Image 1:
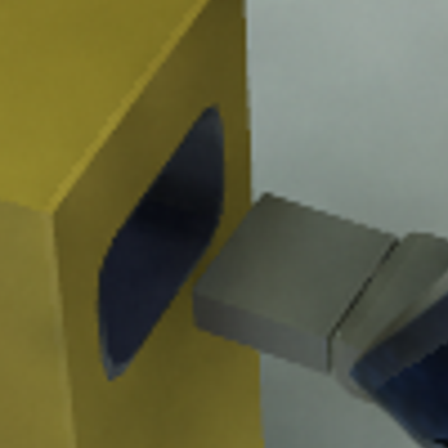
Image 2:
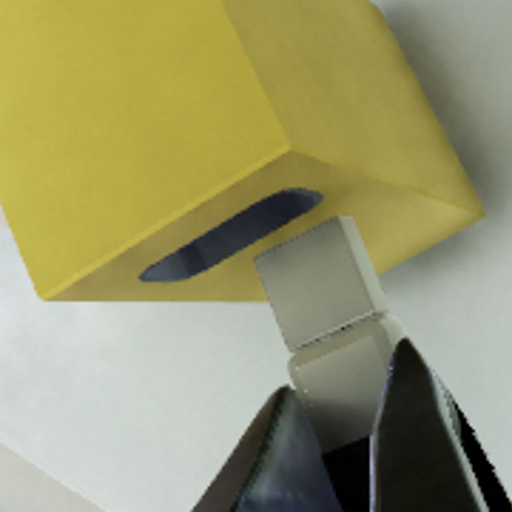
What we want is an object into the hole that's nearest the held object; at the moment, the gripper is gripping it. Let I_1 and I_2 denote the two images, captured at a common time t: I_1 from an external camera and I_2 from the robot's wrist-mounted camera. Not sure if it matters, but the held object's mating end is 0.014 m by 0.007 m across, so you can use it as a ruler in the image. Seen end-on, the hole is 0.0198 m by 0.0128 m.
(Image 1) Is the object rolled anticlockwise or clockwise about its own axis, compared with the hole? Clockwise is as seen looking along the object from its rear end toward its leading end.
anticlockwise
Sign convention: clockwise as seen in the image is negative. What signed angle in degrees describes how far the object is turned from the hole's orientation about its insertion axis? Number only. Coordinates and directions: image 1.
3.7
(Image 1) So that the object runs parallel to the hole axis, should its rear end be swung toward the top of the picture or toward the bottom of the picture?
up
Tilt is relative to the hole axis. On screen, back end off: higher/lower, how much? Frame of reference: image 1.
Lower, 2.6°
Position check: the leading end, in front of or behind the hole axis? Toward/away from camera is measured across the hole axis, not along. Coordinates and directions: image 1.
behind
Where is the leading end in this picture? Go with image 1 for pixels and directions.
[227, 258]
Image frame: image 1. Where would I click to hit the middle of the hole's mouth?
[163, 242]
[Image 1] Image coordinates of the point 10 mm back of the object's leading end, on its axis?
[342, 298]
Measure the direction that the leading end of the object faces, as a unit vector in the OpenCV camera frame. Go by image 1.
[-0.83, -0.32, 0.46]
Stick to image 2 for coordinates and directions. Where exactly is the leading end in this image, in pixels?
[301, 236]
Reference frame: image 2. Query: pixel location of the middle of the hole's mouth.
[231, 237]
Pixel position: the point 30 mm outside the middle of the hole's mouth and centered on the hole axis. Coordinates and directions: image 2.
[345, 481]
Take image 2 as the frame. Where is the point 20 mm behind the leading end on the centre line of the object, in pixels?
[365, 398]
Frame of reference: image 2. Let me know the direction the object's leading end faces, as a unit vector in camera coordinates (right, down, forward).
[-0.36, -0.92, 0.11]
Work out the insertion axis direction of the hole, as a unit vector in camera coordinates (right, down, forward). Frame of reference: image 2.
[-0.43, -0.89, 0.13]
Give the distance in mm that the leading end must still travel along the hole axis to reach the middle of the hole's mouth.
2.5 mm
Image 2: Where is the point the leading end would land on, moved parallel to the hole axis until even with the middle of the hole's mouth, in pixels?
[292, 217]
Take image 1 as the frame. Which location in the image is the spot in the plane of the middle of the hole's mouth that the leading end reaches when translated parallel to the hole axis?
[198, 250]
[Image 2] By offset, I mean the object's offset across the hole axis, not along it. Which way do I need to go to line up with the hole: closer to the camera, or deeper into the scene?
Closer to the camera.
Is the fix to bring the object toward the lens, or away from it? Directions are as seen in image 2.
Toward the lens, 3.5 mm.
